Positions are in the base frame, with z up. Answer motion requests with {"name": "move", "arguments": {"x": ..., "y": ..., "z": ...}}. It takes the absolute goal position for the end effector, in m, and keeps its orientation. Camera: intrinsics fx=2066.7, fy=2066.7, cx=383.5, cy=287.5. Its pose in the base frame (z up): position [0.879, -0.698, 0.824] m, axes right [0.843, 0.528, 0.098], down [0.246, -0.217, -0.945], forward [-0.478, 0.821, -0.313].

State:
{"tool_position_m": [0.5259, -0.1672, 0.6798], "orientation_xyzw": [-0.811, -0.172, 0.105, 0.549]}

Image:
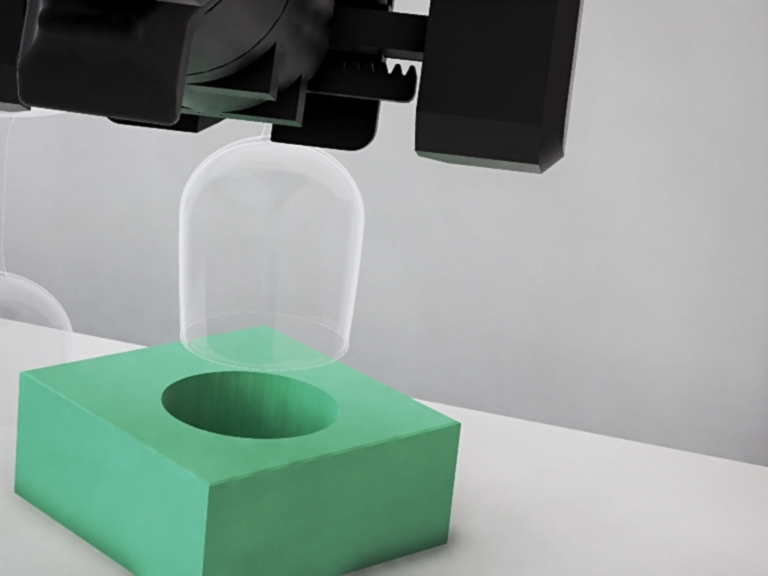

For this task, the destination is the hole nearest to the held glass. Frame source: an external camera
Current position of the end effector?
[0.5259, -0.1672, 0.6798]
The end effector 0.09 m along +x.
{"name": "move", "arguments": {"x": 0.6159, "y": -0.1672, "z": 0.6798}}
